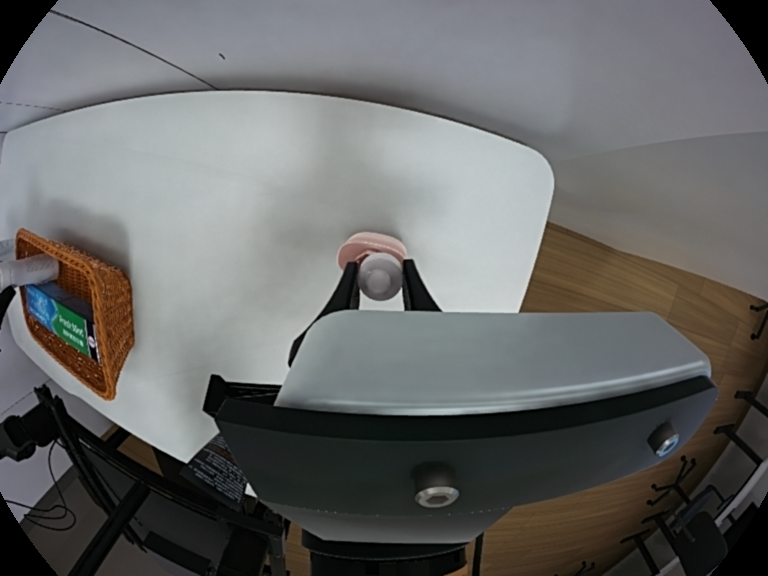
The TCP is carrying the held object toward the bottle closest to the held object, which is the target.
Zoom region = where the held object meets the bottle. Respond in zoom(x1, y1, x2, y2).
zoom(320, 230, 420, 330)
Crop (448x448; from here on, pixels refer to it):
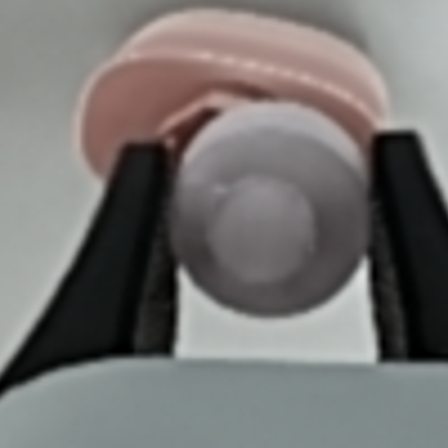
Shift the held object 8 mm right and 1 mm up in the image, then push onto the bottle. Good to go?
No. That move goes the wrong way. Swing the held object's tail end 6 deg up in the image, pivoting on its leading end. Move the held object 8 mm left and 1 mm up in the image. Then push it straight on.
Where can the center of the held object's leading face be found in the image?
x=273, y=191
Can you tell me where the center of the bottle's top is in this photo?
x=218, y=178
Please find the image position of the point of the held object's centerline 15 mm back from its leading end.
x=269, y=229
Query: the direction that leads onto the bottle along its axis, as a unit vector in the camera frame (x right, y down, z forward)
[0.04, -0.26, 0.96]
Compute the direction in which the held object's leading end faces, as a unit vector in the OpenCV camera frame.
[0.03, -0.36, 0.93]
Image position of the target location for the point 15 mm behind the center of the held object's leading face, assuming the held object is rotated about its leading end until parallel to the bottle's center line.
x=268, y=217
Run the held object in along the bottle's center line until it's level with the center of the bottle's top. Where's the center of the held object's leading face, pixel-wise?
x=274, y=186
